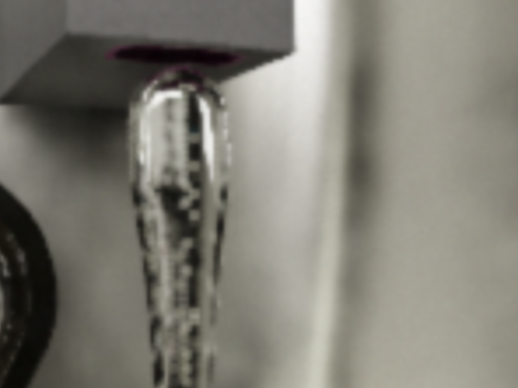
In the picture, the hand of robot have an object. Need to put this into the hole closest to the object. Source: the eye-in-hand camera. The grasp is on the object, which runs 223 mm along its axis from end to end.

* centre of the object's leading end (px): (177, 68)
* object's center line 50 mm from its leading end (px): (183, 316)
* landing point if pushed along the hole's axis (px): (176, 60)
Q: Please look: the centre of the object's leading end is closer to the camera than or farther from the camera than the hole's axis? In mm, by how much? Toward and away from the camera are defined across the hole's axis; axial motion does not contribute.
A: Can't tell exactly from this view: somewhere between 4.0 mm closer and 10.0 mm farther. A closer look or another angle would help.
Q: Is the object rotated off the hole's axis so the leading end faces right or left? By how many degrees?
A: left, 1°
